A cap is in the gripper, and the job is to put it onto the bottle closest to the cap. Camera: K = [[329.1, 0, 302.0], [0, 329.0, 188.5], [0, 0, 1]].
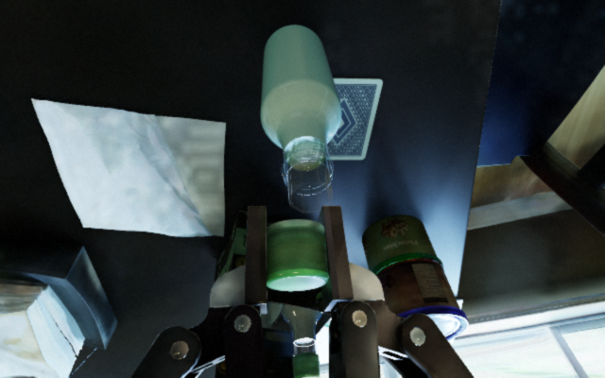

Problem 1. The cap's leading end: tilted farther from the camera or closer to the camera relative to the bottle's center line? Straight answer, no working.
closer
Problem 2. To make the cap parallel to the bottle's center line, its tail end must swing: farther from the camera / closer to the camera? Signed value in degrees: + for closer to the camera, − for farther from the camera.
16
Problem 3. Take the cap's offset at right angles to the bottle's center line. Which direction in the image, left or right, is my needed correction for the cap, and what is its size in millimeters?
Right, 8 mm
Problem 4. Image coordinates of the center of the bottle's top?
(310, 197)
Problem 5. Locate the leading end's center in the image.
(294, 232)
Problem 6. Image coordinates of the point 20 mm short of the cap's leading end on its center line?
(296, 282)
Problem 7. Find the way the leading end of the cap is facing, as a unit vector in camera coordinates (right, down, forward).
[-0.06, -0.86, 0.50]
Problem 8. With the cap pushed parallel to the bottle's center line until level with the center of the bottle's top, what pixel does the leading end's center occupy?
(292, 199)
